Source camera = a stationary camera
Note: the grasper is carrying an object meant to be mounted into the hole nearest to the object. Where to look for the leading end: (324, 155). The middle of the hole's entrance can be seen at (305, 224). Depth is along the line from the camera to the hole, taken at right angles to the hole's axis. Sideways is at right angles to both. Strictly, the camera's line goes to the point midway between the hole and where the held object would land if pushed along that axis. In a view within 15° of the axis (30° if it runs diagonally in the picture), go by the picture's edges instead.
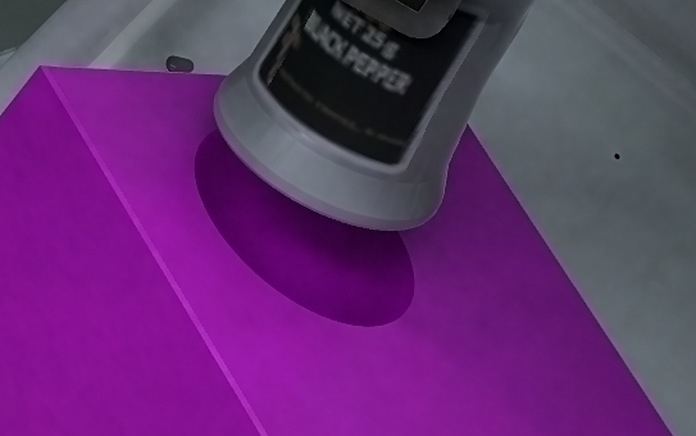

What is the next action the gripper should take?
Tilt the object's tail end 11° right and 3° to the near side, pivoting on its leading end. Move the object 5.4 mm right. Then slide it straight in.
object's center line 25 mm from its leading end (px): (386, 41)
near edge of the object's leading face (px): (284, 198)
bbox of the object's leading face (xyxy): [210, 79, 436, 234]
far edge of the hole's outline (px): (348, 173)
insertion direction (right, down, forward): [-0.53, 0.65, 0.55]
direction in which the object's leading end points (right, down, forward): [-0.40, 0.77, 0.49]
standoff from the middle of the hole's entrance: 12.7 mm
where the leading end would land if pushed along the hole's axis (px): (284, 202)
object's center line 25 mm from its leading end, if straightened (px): (406, 59)
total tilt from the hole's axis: 11°
